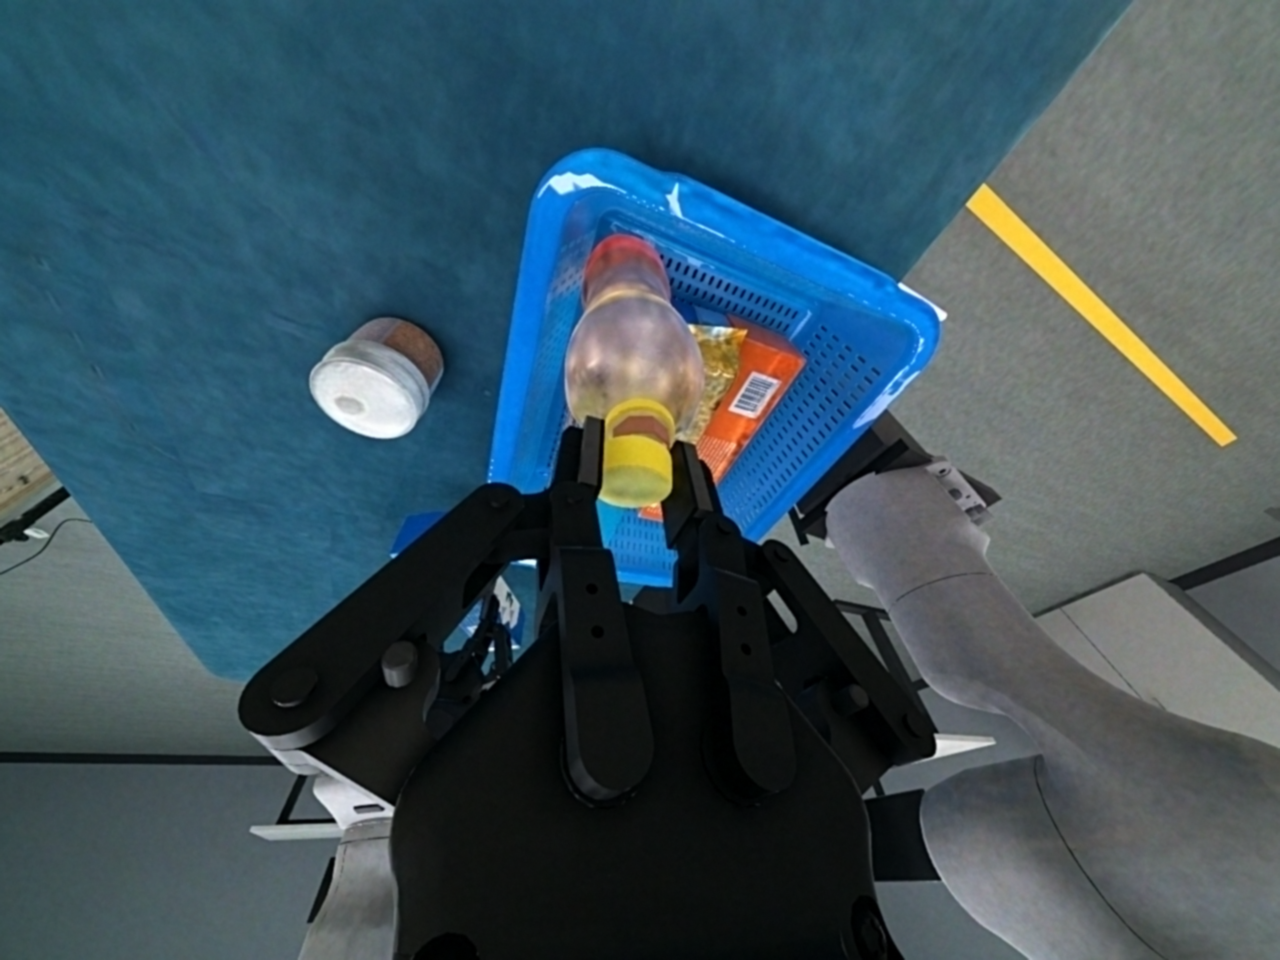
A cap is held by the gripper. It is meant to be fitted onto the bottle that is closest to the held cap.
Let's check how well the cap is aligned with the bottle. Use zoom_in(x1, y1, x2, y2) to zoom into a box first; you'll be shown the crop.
zoom_in(560, 360, 720, 520)
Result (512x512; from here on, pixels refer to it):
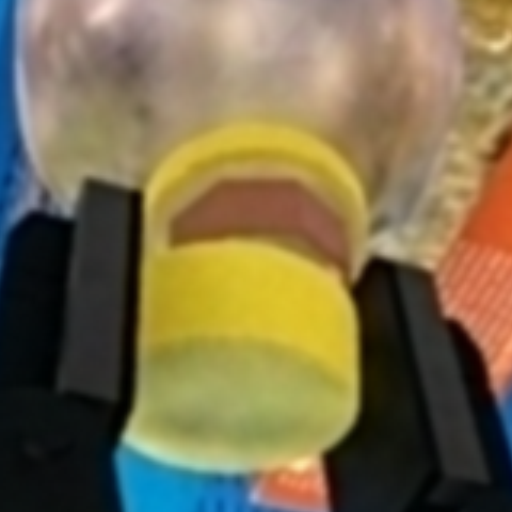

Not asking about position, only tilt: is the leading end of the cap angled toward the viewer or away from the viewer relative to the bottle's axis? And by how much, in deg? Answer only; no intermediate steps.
Toward, 13°

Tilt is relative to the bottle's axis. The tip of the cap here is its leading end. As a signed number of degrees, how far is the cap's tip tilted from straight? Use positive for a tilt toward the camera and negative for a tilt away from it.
+13°

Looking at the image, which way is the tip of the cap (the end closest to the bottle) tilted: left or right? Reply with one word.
right

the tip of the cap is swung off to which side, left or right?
right

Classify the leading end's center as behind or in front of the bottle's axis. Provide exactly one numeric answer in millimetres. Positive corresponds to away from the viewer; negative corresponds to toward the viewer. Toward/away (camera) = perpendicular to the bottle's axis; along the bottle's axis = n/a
-3.7

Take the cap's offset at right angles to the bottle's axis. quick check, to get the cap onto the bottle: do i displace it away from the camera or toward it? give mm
away from the camera, 3.7 mm

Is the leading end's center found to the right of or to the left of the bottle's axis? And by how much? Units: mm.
Left, 3.6 mm

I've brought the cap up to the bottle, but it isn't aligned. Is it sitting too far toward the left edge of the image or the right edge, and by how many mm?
The left edge, 3.6 mm
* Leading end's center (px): [231, 315]
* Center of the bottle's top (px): [259, 299]
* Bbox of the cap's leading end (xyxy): [107, 235, 355, 382]
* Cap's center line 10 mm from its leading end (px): [228, 386]
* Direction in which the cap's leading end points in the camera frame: [0.02, -0.84, 0.54]
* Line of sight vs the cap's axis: 54°
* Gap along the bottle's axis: 6.7 mm
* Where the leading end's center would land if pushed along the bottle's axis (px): [228, 278]
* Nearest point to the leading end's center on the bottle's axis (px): [263, 336]
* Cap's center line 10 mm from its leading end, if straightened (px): [235, 373]
